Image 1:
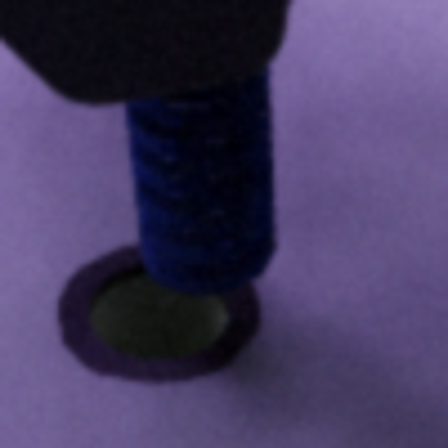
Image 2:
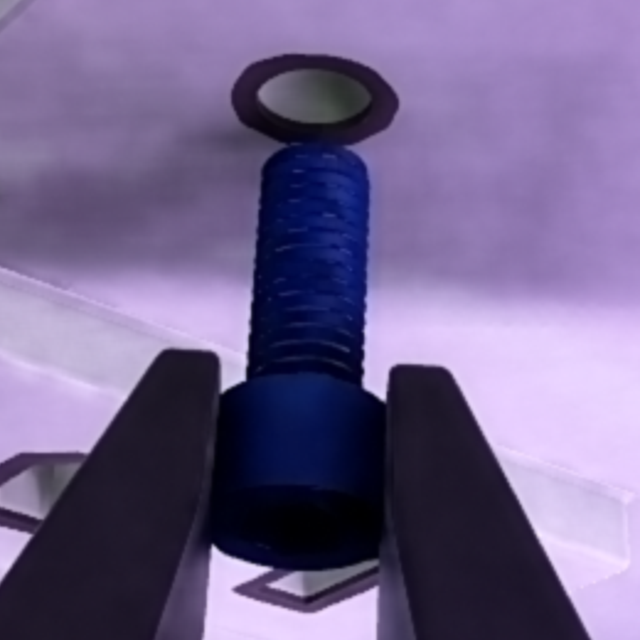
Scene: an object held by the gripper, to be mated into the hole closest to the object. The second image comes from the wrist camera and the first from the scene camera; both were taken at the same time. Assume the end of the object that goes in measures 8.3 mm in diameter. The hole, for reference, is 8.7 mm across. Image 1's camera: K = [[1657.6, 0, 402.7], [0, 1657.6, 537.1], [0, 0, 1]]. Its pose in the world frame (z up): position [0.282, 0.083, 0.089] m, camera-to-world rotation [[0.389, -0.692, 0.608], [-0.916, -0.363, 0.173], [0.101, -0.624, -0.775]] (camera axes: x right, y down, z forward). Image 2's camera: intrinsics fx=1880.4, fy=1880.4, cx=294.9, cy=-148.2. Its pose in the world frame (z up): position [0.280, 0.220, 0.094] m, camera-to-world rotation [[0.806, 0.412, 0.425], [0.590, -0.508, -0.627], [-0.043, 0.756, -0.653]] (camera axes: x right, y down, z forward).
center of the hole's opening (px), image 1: (159, 310)
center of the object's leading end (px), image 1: (209, 251)
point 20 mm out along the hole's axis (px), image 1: (154, 41)
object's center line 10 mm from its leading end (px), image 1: (199, 121)
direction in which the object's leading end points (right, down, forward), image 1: [-0.04, 0.60, 0.80]
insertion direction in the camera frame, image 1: [-0.10, 0.62, 0.78]
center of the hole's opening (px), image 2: (314, 102)
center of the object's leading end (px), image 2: (316, 173)
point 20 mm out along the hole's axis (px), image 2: (303, 345)
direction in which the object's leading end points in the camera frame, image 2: [0.06, -0.71, 0.70]
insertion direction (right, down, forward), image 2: [0.04, -0.76, 0.65]
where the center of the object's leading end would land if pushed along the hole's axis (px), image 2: (318, 125)
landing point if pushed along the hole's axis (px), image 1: (208, 302)

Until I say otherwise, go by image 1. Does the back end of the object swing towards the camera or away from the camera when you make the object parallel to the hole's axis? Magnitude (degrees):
1 degree away

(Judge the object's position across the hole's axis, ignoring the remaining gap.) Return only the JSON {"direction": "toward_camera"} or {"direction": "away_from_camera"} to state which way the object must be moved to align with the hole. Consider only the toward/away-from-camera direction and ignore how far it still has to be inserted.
{"direction": "toward_camera"}

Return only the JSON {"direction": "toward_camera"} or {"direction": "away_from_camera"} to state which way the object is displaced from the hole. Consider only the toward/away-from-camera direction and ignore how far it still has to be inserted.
{"direction": "away_from_camera"}

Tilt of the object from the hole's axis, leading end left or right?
right
